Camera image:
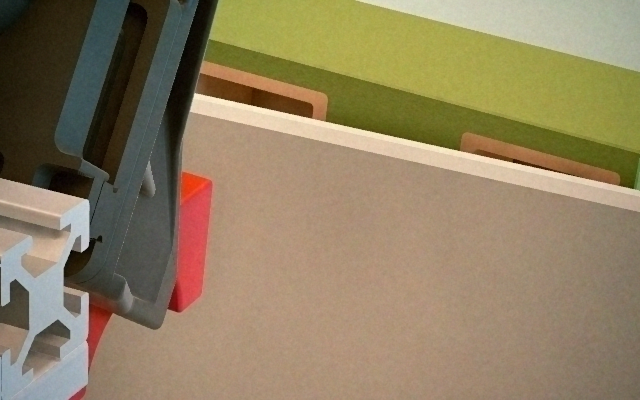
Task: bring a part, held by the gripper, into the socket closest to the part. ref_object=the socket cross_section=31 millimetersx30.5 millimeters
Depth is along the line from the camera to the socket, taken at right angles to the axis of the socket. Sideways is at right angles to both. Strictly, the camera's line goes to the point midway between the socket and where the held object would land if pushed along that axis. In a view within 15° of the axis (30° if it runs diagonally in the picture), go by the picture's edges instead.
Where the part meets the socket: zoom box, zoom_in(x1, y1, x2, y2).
zoom_in(40, 0, 430, 390)
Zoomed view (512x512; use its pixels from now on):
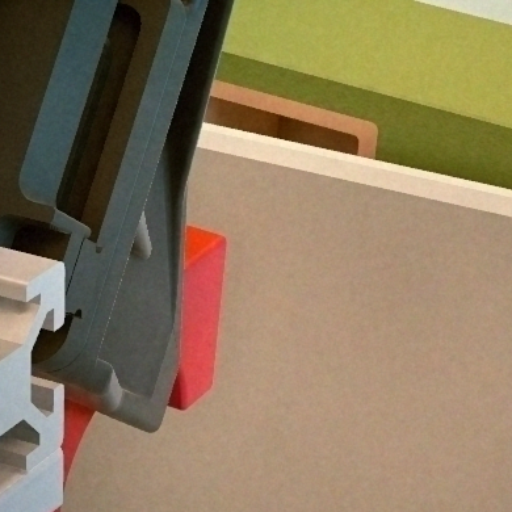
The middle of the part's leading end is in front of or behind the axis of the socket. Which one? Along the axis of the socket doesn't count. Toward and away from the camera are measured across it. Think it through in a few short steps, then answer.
Leading end at (144, 288), socket at (274, 192)
Gap along the axis ≈ 53.9 mm
Pushed straight in, it lands at (289, 184)
Its miss has a component of 16.4 px toward the viewer
Scale that way ≈ 4.6 px/mm
Offset = 16.4 / 4.6 = 3.6 mm
=> in front
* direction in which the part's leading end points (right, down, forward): [0.41, -0.35, 0.84]
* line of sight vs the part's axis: 37°
